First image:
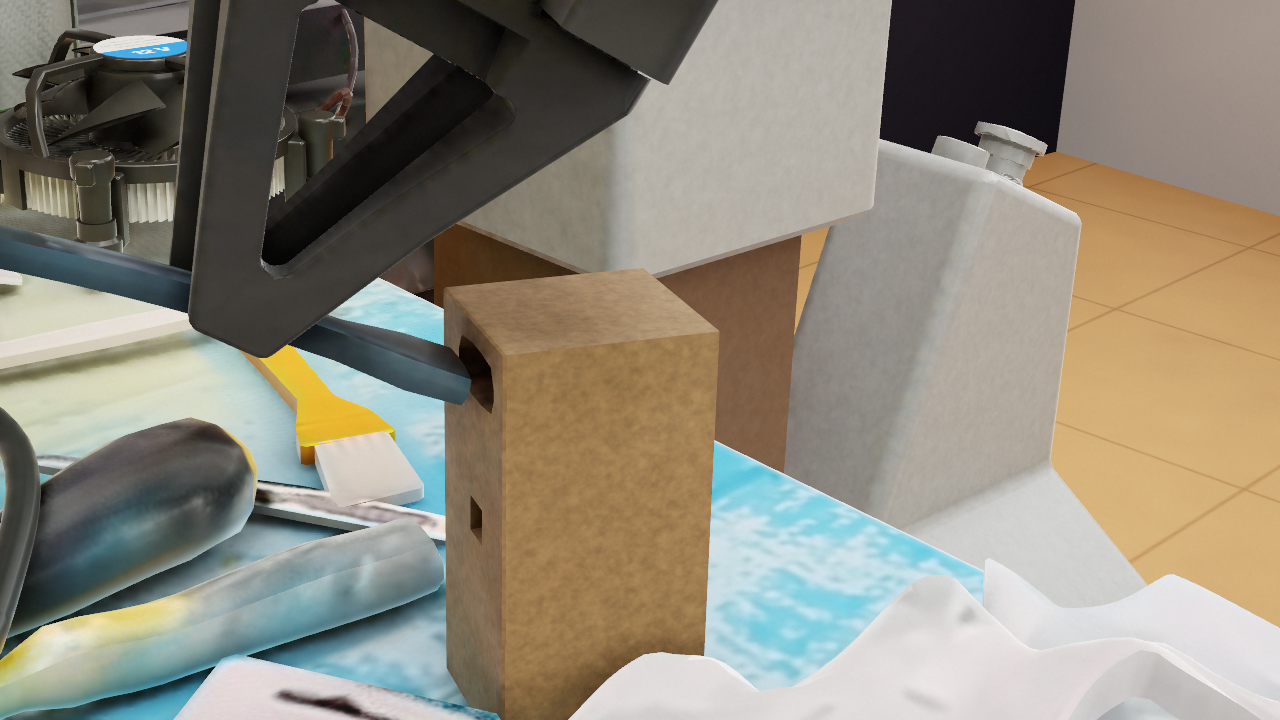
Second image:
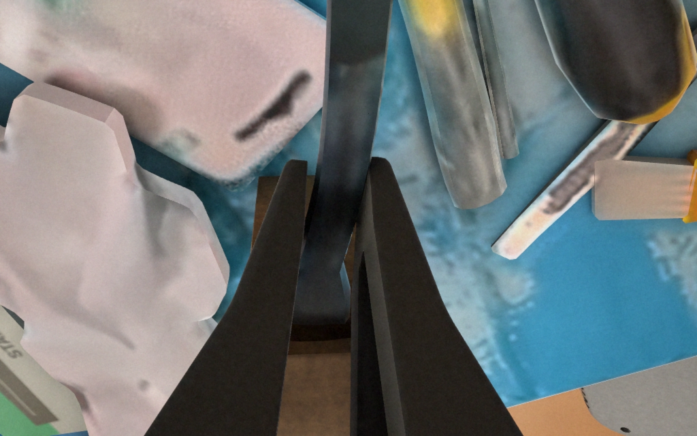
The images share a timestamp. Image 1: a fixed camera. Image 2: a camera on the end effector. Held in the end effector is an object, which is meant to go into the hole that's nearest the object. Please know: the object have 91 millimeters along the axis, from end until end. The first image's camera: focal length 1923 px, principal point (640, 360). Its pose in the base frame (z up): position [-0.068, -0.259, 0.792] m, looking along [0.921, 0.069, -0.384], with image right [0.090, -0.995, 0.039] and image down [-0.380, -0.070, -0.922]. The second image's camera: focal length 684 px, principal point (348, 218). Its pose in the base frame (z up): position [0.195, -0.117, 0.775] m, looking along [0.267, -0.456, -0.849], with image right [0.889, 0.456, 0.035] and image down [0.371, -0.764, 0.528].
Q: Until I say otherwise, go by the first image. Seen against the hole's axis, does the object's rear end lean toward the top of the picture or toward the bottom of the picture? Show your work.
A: Leading end at (457, 376)
50 mm back along its center line: (175, 299)
If it were straight, that would be at (164, 410)
The difference has a component of 108.7 px toward the top of the picture
At about 6.11 px/mm, that's 108.7 / 6.11 = 17.8 mm
Its rear end leans asin(17.8 / 50) = 21° that way, so its leading end points toward the bottom of the picture
Final answer: Up
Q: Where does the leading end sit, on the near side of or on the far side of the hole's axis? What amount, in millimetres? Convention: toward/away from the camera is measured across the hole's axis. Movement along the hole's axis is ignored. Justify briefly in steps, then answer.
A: The first image: leading end at (457, 376), hole at (475, 372)
The second image: leading end at (310, 313), hole at (312, 326)
Let g be the gap along the axis, d the offset away from the first image's camera, and s the offset downward in the first image
s ≈ 0.2 mm
In the first image it looks 3.2 mm out along the axis: 0.96 g + 0.27 d = 3.2
In the second image it looks -0.4 mm across the axis (right is positive): 0.92 d - 0.38 s = -0.4
Solving: g = 3.4 mm, d = -0.4 mm
Final answer: 0.4 mm to the near side
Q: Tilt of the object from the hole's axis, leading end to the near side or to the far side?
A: Far side
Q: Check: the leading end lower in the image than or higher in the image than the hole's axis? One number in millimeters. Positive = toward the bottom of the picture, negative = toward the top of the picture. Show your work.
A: Leading end at (457, 376), hole at (475, 372)
Gap along the axis ≈ 3.5 mm
Pushed straight in, it lands at (476, 374)
Its miss has a component of 1.3 px toward the bottom of the picture
Scale that way ≈ 5.75 px/mm
Offset = 1.3 / 5.75 = 0.2 mm
Final answer: 0.2
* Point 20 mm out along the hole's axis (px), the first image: (363, 385)
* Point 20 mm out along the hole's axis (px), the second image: (310, 251)
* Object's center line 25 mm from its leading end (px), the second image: (317, 247)
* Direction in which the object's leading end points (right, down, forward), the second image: [-0.10, 0.61, 0.79]
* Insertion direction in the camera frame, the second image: [-0.01, 0.85, 0.53]
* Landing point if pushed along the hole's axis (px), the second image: (310, 326)
